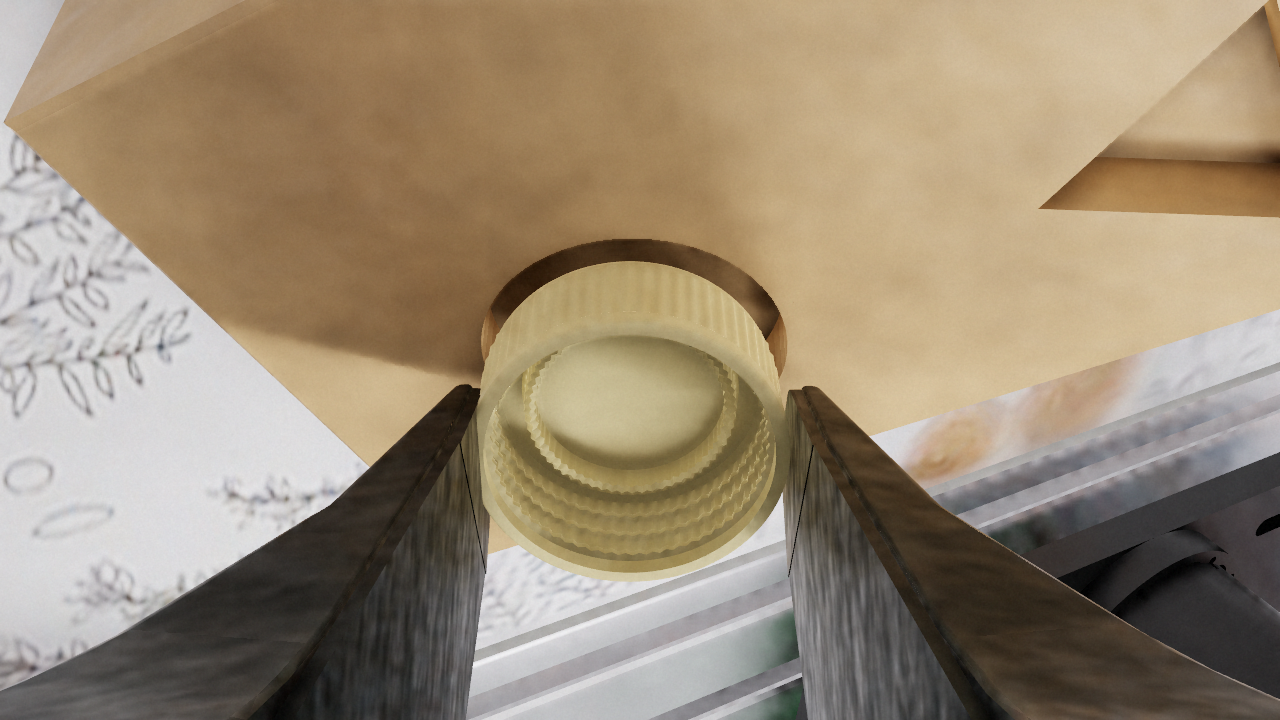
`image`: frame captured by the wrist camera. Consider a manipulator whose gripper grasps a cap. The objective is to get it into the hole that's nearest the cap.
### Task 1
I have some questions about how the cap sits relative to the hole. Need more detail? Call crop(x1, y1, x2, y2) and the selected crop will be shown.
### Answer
crop(340, 10, 850, 520)
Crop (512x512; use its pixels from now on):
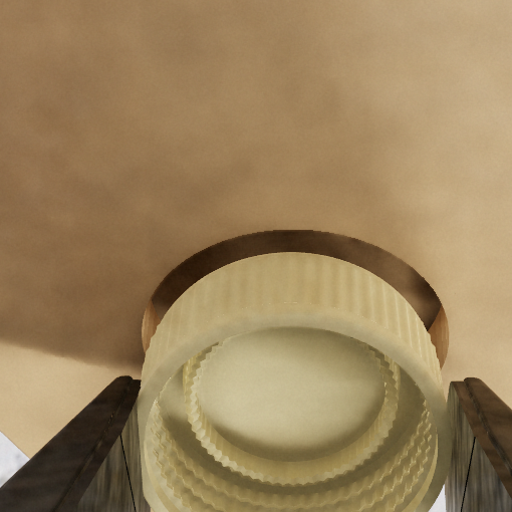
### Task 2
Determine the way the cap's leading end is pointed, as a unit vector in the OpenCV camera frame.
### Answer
[0.00, -0.53, 0.85]
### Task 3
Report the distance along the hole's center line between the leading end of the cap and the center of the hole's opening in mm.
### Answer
4.5 mm
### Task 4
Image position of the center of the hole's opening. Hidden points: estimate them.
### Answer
(295, 343)
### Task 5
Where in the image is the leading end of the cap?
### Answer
(291, 374)
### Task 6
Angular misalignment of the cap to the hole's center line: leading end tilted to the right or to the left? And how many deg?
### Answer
left, 1°
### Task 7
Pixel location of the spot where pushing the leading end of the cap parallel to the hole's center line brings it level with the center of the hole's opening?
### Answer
(292, 341)
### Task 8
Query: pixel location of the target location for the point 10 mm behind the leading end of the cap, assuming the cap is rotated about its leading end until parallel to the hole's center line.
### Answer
(289, 450)
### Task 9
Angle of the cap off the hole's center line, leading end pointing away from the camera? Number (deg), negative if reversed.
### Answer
15
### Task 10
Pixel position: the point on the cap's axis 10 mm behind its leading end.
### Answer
(291, 430)
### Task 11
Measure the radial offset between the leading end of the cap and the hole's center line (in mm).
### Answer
0.4 mm
